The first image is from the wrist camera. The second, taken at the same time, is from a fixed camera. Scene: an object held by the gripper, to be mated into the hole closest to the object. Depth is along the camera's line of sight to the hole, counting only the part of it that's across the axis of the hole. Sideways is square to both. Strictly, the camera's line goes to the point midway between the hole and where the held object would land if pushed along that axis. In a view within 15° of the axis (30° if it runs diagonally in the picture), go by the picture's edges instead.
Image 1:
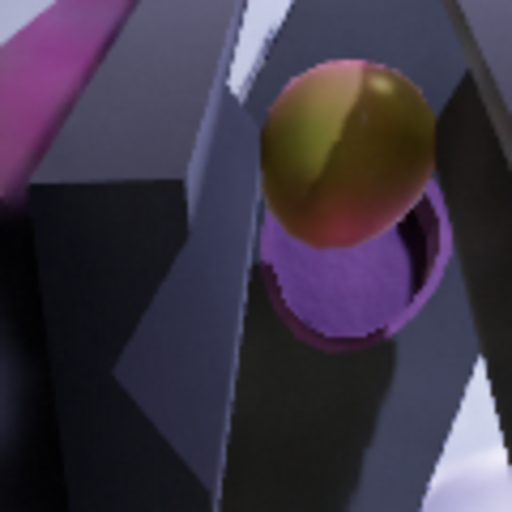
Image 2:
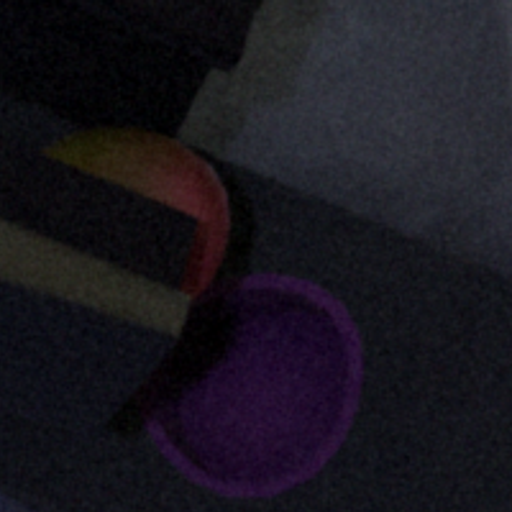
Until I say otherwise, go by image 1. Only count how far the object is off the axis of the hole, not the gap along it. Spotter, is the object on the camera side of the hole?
Yes
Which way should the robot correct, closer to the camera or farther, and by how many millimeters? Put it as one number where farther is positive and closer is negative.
+2.6 mm
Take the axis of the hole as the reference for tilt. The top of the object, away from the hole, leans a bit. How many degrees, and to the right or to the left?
4° to the left
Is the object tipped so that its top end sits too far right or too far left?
left
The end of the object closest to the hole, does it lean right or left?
It leans right.
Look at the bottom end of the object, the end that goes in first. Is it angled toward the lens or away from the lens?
toward
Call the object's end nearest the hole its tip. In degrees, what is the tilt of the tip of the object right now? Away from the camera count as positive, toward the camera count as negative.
-8°
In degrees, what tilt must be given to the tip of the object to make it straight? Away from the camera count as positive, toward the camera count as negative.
+8°
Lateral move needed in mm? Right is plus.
5.0 mm
